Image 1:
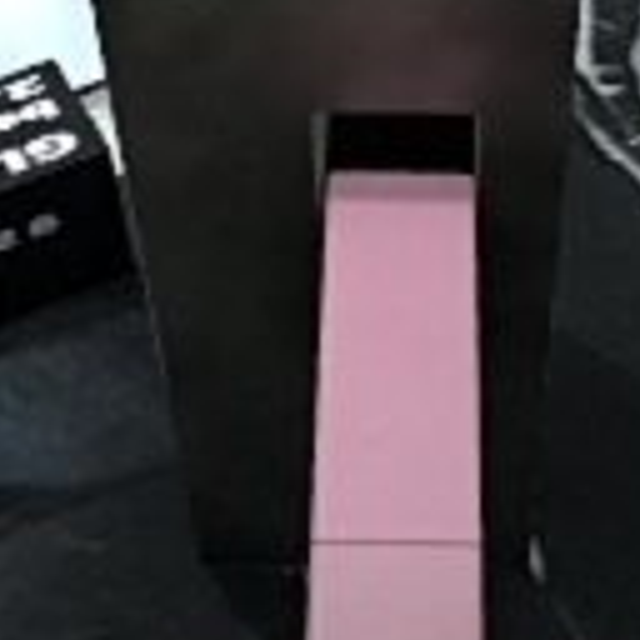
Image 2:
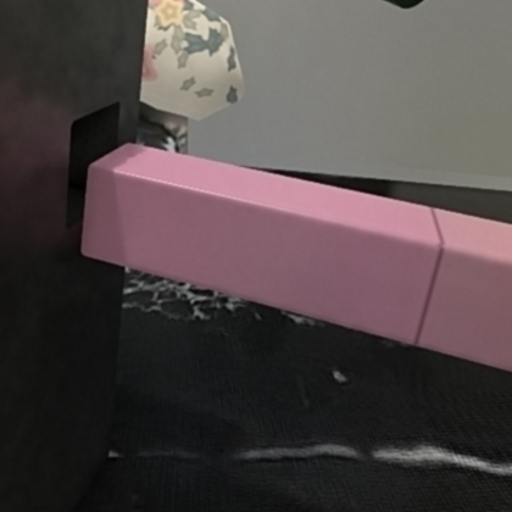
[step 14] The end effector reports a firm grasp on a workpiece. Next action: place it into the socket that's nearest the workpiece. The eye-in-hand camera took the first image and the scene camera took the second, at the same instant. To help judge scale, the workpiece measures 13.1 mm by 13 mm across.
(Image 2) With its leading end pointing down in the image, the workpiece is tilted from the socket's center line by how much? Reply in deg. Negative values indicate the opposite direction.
0

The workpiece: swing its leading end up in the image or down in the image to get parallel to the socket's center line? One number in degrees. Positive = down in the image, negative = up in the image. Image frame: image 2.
0

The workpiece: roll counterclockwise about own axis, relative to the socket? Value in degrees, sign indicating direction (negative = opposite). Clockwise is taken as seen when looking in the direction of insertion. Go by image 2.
-1

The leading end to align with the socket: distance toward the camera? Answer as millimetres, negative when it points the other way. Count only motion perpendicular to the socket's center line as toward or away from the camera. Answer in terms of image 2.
2.1

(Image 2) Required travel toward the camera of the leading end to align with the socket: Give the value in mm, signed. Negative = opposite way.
2.1
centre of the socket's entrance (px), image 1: (396, 171)
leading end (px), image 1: (400, 218)
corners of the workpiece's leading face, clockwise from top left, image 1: (328, 168), (474, 171), (467, 266), (330, 264)
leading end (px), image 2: (103, 195)
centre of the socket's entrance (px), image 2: (94, 162)
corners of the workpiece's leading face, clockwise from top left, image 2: (86, 163), (126, 140), (117, 221), (78, 256)
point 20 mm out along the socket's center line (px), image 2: (234, 192)
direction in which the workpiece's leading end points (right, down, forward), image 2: [-0.95, -0.20, 0.25]
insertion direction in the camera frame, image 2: [-0.95, -0.19, 0.27]
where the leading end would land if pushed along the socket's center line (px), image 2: (93, 193)
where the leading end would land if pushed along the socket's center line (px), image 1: (400, 207)

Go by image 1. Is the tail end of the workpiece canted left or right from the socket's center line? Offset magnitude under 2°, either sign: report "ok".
ok

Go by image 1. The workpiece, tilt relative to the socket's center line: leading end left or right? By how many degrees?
left, 1°
